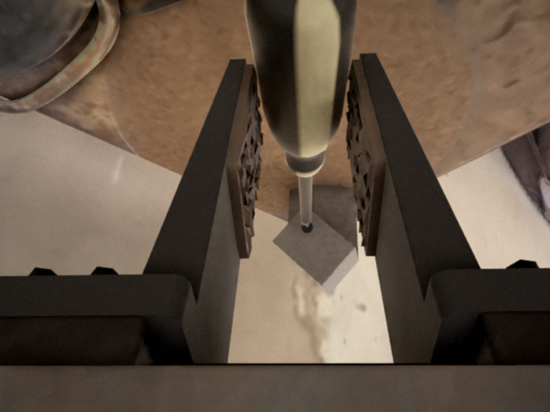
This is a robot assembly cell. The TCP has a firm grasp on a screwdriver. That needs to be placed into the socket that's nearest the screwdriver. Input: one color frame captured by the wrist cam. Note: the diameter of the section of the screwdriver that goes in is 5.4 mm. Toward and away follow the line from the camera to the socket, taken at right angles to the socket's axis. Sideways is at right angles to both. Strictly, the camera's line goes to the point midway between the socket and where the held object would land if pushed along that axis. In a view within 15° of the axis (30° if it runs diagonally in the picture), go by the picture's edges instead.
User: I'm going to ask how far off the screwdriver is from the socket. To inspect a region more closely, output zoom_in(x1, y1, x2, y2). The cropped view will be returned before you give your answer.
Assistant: zoom_in(260, 180, 360, 280)
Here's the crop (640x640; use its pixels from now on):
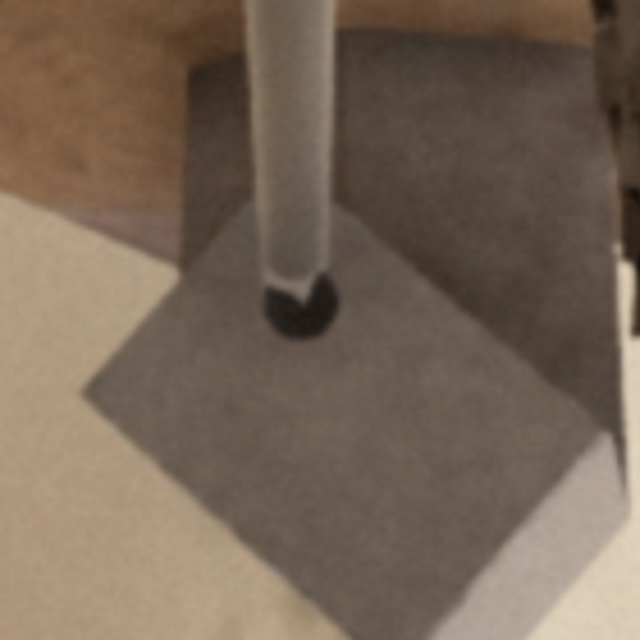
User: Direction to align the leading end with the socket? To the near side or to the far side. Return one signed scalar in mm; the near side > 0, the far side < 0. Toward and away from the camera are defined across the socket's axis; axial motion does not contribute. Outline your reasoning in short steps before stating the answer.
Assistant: Leading end at (295, 288), socket at (300, 302)
Gap along the axis ≈ 6.8 mm
Pushed straight in, it lands at (305, 306)
Its miss has a component of 6.2 px to the near side
Scale that way ≈ 11.35 px/mm
Offset = 6.2 / 11.35 = 0.5 mm
Answer: -0.5
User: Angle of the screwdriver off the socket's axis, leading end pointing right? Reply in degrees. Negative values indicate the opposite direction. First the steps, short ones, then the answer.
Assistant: Leading end at (295, 288)
50 mm back along its center line: (292, 114)
If it were straight, that would be at (193, 120)
The difference has a component of 87.9 px right
At about 14.76 px/mm, that's 87.9 / 14.76 = 6.0 mm
Its back end leans asin(6.0 / 50) = 7° that way, so its leading end points left
Answer: -7
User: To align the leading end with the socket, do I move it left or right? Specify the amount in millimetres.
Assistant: Left, 0.2 mm
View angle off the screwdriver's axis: 14°
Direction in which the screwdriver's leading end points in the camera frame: [0.07, 0.27, 0.96]
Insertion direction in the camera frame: [0.20, 0.26, 0.94]
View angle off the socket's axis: 15°
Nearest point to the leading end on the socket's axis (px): (289, 284)
